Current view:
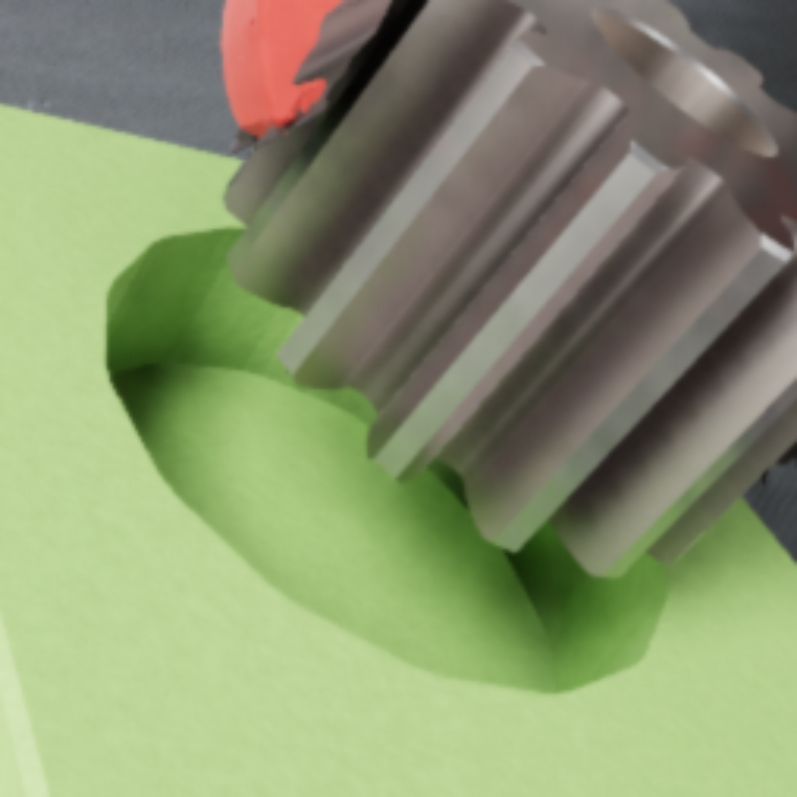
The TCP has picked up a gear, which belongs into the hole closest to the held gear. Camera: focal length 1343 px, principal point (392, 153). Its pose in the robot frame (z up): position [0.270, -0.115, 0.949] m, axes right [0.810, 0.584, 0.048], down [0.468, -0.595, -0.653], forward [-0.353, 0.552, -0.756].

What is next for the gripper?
Tilt the gear's back end 5° left, pivoting on its leading end. Move the gear 2 mm towards the camera. Then guide it straight in.

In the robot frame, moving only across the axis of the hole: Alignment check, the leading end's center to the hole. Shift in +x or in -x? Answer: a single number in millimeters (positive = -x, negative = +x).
0

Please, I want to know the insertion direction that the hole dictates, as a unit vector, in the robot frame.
[-0.14, -0.57, -0.81]

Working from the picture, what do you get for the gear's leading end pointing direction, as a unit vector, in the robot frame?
[-0.23, -0.56, -0.79]

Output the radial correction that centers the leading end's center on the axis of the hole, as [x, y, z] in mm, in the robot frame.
[-0.3, -1.9, 1.4]
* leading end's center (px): (465, 342)
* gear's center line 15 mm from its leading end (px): (588, 194)
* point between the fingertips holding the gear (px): (567, 341)
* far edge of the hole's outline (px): (471, 316)
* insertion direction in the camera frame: [-0.49, 0.80, 0.35]
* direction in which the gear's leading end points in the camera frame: [-0.56, 0.74, 0.37]
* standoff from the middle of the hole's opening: 8 mm
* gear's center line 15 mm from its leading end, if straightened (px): (572, 182)
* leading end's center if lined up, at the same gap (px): (449, 347)
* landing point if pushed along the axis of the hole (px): (414, 418)
